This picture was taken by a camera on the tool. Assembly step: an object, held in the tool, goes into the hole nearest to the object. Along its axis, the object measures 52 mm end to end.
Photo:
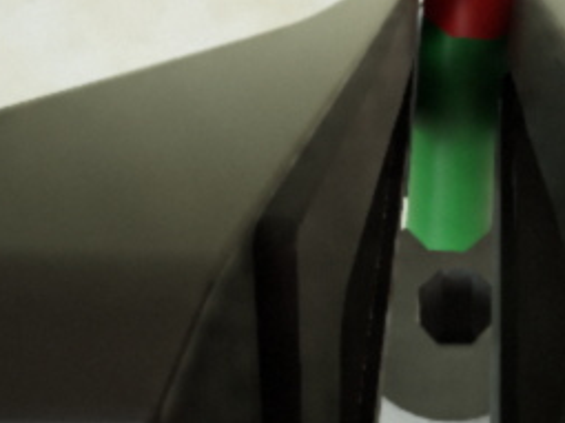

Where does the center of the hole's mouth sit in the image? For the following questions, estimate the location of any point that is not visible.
(456, 304)
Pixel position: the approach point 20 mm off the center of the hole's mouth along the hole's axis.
(456, 228)
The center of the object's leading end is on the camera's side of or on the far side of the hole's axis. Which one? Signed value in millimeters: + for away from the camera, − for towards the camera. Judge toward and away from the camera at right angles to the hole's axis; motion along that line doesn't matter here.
-3.0
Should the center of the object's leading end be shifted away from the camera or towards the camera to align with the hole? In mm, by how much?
Away, 3.0 mm
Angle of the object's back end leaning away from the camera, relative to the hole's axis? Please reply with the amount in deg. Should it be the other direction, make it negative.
1
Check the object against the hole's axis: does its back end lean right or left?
Right
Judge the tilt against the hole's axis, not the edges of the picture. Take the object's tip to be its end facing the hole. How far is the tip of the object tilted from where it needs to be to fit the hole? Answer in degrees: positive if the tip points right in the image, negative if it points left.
-5°
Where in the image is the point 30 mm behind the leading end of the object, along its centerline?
(467, 56)
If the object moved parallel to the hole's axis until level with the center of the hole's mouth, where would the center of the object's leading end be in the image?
(448, 323)
